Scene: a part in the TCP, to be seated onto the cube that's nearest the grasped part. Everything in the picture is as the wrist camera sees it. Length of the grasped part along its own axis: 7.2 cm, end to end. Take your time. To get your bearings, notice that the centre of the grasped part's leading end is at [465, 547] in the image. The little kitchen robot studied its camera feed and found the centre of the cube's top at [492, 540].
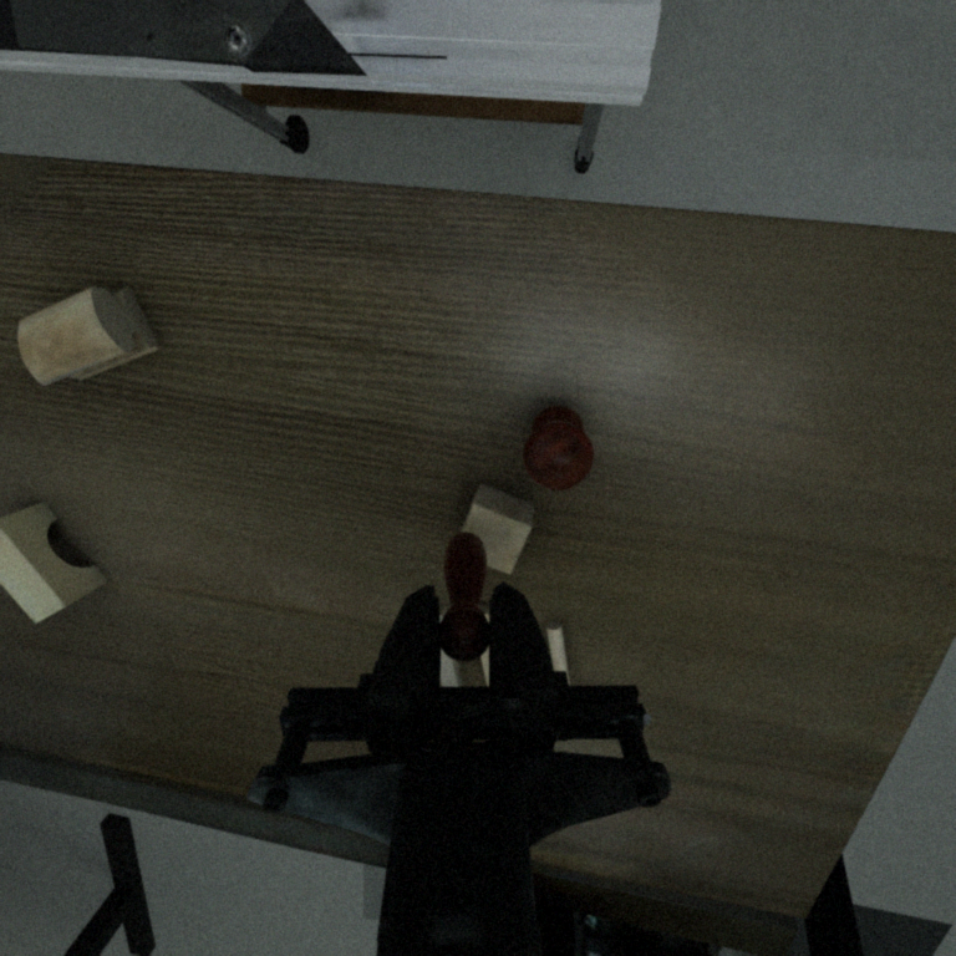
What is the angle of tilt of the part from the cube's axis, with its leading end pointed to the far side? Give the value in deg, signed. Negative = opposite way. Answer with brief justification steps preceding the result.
If it were straight, the part would be seen about 29° from end-on
It's seen about 27° from end-on
Its tail end leans 29 - 27 = 2° to the near side, so its leading end points to the far side
Final answer: 2
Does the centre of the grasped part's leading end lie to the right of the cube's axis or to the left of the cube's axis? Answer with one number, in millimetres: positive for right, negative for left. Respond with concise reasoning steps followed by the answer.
Leading end at [465, 547], cube at [492, 540]
Gap along the axis ≈ 9.4 mm
Pushed straight on, it lands at [468, 538]
Its miss has a component of 22.6 px left
Scale that way ≈ 2.1 px/mm
Offset = 22.6 / 2.1 = 10.8 mm
Final answer: -10.8
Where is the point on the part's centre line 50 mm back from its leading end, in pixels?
[464, 610]
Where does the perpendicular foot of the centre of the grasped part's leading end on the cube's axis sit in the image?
[489, 549]
